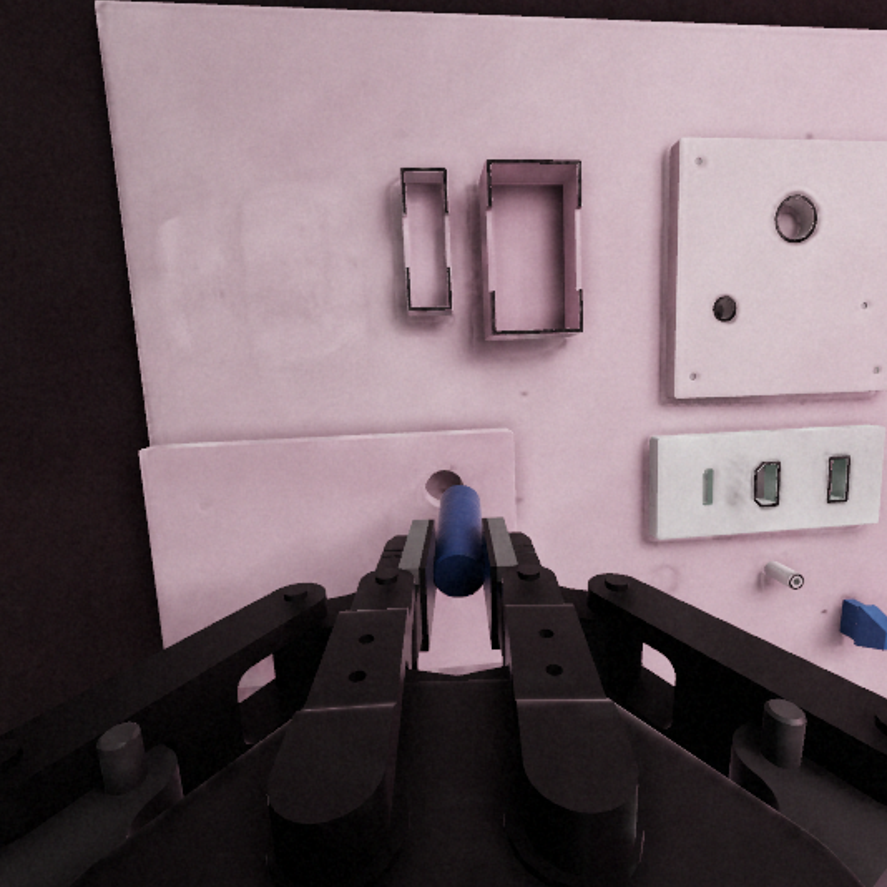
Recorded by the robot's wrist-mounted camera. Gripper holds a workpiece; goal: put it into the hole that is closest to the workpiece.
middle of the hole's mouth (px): (444, 489)
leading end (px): (460, 502)
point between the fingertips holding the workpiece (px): (459, 557)
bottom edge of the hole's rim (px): (444, 508)
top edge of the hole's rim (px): (444, 470)
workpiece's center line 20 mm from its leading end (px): (459, 528)
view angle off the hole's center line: 12.8 degrees
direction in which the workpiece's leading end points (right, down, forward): [-0.01, -0.31, 0.95]

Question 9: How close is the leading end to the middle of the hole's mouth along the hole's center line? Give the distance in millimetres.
Unclear from nearly end-on: probably 15 to 37 mm. A look from the side would settle it.

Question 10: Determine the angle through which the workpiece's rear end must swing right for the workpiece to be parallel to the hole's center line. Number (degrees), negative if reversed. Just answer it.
5.4

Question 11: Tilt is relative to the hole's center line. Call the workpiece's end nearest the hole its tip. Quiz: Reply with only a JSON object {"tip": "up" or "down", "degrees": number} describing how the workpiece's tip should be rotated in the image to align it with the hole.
{"tip": "down", "degrees": 11.0}

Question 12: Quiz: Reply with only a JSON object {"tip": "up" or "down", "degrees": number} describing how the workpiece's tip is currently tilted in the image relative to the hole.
{"tip": "up", "degrees": 11.0}
